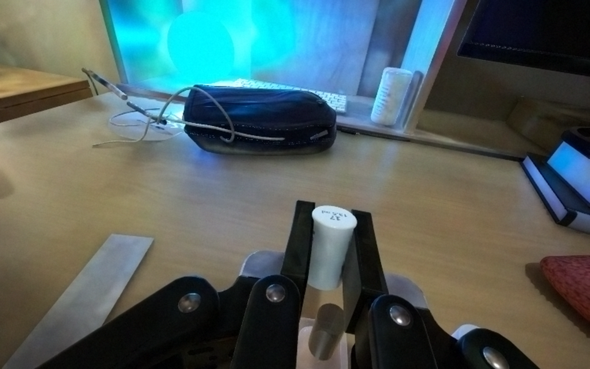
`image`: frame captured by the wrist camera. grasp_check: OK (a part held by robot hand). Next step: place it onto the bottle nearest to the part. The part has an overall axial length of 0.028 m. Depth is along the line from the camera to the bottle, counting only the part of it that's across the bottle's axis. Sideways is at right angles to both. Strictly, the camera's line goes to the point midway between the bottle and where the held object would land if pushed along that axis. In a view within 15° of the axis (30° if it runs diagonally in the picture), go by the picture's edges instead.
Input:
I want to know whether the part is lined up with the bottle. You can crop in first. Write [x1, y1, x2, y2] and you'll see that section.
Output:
[220, 159, 430, 369]
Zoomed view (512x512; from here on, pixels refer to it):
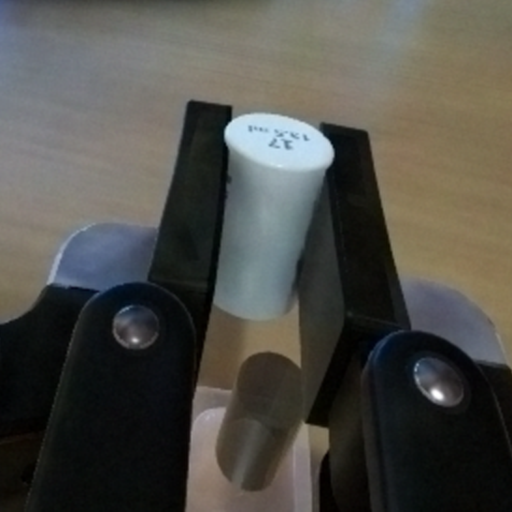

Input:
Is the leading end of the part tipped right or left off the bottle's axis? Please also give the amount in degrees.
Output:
4° right

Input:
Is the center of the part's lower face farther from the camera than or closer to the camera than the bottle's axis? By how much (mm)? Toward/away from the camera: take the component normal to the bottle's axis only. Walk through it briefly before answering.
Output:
Leading end at (247, 281), bottle at (273, 387)
Gap along the axis ≈ 18.0 mm
Pushed straight on, it lands at (230, 342)
Its miss has a component of 23.5 px farther from the camera
Scale that way ≈ 5.2 px/mm
Offset = 23.5 / 5.2 = 4.5 mm
=> 4.5 mm farther

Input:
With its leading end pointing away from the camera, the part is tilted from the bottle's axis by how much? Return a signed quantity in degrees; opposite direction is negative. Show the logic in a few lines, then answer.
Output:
If it were straight, the part would be seen about 38° from end-on
It's seen about 50° from end-on
Its back end leans 50 - 38 = 12° farther from the camera, so its leading end points closer to the camera
=> -12
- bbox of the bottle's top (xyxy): [236, 351, 311, 428]
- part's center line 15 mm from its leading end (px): (264, 206)
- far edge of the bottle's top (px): (283, 354)
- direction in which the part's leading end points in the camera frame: [-0.14, 0.92, 0.36]
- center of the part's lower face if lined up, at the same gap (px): (296, 328)
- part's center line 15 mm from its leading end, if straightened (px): (265, 221)
